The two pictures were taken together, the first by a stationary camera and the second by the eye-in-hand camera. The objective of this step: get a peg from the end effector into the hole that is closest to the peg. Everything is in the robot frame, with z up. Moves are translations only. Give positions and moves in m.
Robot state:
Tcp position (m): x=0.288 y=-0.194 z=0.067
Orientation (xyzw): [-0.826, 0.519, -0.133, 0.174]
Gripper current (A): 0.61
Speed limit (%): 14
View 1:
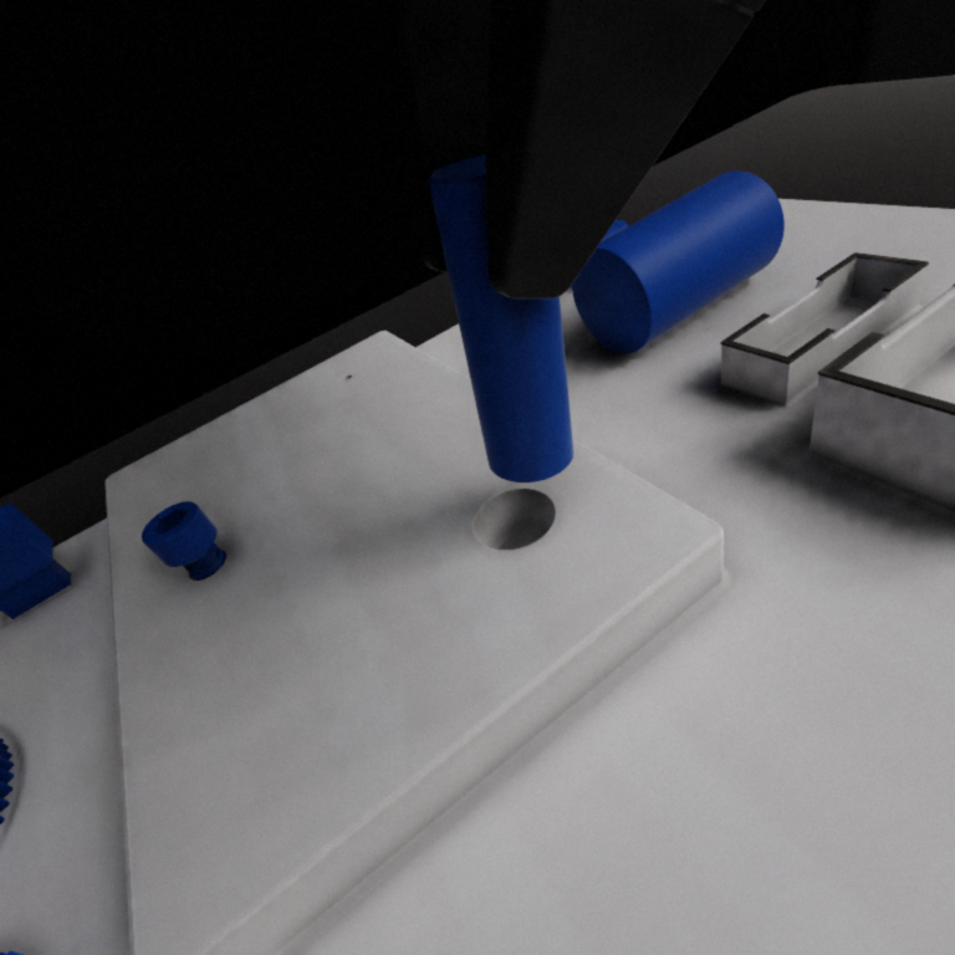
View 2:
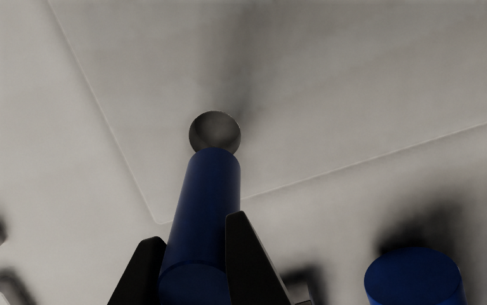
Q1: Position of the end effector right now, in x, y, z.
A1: x=0.288 y=-0.194 z=0.067
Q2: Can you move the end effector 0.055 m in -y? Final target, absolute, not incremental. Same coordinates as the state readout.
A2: x=0.288 y=-0.249 z=0.067
